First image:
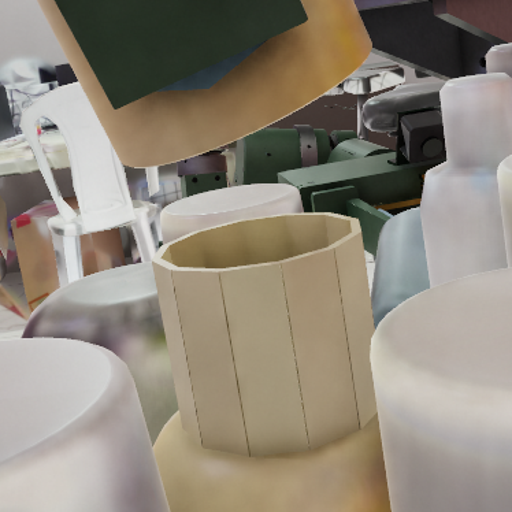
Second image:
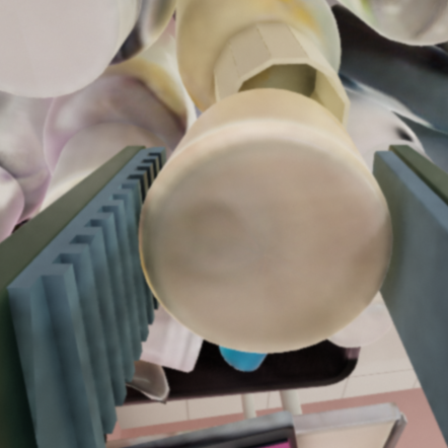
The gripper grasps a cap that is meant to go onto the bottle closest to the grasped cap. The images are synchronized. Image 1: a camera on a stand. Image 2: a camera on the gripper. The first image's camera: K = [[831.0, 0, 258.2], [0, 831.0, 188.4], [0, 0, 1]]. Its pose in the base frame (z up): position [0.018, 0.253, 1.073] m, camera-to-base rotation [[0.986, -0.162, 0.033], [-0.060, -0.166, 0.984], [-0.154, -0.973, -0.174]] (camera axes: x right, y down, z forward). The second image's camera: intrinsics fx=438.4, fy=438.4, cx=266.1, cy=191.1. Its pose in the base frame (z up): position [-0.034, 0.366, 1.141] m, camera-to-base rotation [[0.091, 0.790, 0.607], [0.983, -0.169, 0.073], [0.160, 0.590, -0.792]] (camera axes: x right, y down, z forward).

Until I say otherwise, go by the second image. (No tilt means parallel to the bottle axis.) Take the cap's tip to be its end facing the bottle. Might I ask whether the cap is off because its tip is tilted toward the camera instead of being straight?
No
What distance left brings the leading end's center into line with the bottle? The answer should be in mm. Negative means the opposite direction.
-8.8
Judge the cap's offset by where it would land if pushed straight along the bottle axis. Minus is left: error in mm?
-8.8 mm
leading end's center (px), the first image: (245,102)
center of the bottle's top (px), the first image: (257,238)
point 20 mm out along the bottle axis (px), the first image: (237,115)
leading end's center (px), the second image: (267,180)
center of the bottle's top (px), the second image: (286,121)
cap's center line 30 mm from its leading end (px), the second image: (268,247)
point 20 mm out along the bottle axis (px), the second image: (304,163)
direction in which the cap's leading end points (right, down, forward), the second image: [-0.01, -0.36, 0.93]
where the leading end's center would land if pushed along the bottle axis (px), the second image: (253,131)
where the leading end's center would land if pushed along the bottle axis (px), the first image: (268,250)
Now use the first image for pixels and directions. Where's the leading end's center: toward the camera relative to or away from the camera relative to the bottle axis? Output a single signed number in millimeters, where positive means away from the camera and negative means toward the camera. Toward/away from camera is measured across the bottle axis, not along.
-8.7
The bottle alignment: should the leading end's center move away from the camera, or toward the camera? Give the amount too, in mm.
away, 8.7 mm
